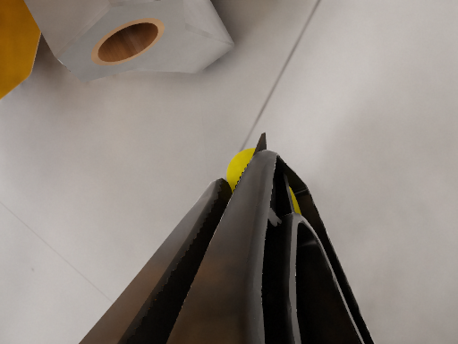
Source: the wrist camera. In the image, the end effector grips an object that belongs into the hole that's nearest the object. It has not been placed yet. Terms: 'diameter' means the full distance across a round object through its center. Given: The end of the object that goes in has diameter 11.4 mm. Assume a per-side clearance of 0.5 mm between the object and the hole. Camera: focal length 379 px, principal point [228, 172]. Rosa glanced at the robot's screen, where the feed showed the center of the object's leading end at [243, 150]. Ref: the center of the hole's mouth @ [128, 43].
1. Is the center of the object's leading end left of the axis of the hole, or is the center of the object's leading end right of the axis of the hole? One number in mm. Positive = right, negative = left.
9
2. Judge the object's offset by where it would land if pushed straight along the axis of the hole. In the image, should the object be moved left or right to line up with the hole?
Left
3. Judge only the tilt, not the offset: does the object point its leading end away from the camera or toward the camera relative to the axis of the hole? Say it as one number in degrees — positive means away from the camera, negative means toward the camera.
1
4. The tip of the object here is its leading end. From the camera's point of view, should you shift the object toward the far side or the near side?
The near side
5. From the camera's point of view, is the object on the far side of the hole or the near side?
The far side
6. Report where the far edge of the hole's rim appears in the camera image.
[136, 54]
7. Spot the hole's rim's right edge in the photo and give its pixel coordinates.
[157, 27]
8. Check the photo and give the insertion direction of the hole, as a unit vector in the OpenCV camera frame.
[-0.48, -0.88, 0.01]
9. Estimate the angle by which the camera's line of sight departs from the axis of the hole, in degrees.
66 degrees
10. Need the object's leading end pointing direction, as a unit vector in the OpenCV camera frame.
[-0.39, -0.92, 0.03]
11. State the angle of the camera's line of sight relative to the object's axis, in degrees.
86 degrees
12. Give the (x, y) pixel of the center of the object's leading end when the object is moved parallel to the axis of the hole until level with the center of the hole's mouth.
[172, 21]
